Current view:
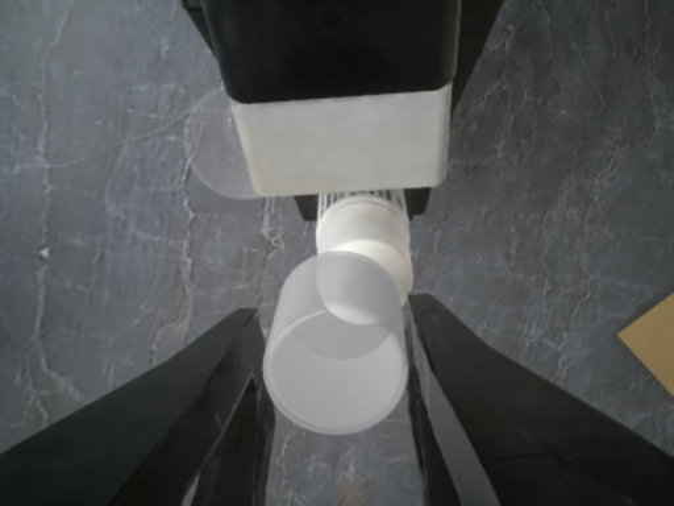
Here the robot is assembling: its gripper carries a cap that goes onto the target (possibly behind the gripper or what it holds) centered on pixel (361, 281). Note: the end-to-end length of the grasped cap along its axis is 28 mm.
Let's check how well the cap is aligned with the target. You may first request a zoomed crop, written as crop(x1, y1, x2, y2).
crop(230, 200, 460, 430)
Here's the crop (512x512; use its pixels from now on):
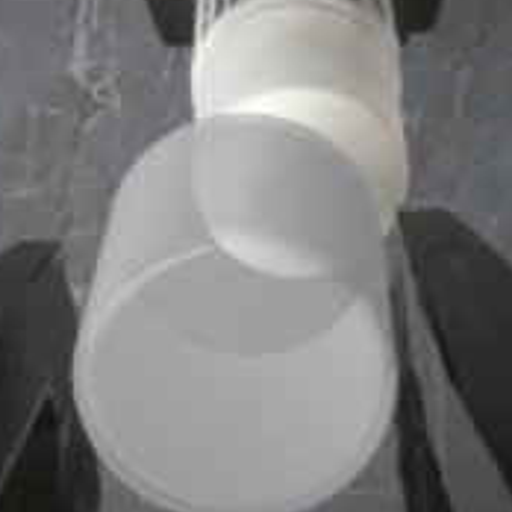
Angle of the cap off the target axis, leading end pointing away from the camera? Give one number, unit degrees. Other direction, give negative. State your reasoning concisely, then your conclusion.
Leading end at (244, 240)
20 mm back along its center line: (237, 342)
If it were straight, that would be at (236, 343)
The difference has a component of 1.4 px nearer to the camera
At about 10.89 px/mm, that's 1.4 / 10.89 = 0.1 mm
Its rear end leans asin(0.1 / 20) = 0° that way
=> 0
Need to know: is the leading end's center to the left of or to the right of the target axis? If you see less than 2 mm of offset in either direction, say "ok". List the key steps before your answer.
Leading end at (244, 240), target at (293, 180)
Gap along the axis ≈ 18.0 mm
Pushed straight on, it lands at (250, 168)
Its miss has a component of 43.3 px to the left
Scale that way ≈ 9.6 px/mm
Offset = 43.3 / 9.6 = 4.5 mm
=> Left
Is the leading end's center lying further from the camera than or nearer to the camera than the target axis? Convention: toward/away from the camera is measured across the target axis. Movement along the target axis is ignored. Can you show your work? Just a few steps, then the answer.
Leading end at (244, 240), target at (293, 180)
Gap along the axis ≈ 18.0 mm
Pushed straight on, it lands at (250, 168)
Its miss has a component of 10.4 px nearer to the camera
Scale that way ≈ 8.88 px/mm
Offset = 10.4 / 8.88 = 1.2 mm
=> Nearer
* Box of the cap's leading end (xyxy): [109, 112, 381, 361]
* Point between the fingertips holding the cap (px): (235, 301)
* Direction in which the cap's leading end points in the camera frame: [0.03, -0.34, 0.94]
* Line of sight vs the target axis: 23°
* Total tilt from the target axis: 0°
